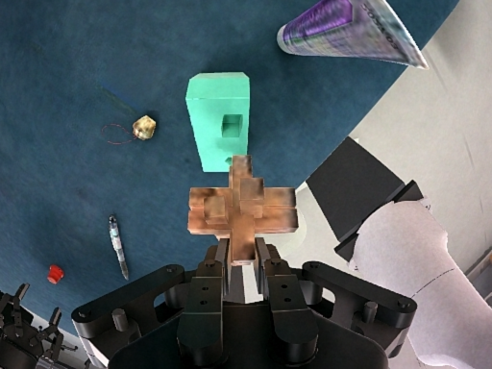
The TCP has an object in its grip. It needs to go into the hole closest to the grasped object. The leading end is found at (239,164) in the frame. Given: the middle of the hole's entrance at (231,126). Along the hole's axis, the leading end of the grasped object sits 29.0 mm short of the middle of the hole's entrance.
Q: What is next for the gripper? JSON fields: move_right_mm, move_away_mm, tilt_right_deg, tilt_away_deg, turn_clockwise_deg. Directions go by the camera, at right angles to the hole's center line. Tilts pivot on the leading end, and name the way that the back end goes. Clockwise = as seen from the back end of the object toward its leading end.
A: {"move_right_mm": -6.2, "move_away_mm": -9.5, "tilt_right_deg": 0, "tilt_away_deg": 0, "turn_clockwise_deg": 0}

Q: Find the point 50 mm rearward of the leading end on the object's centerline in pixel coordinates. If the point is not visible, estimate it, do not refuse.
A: (240,229)

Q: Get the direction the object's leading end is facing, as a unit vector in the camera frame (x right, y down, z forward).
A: [-0.02, -0.90, 0.44]

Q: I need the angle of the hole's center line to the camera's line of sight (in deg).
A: 50.5°

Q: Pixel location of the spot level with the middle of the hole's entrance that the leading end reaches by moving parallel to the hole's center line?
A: (239,134)
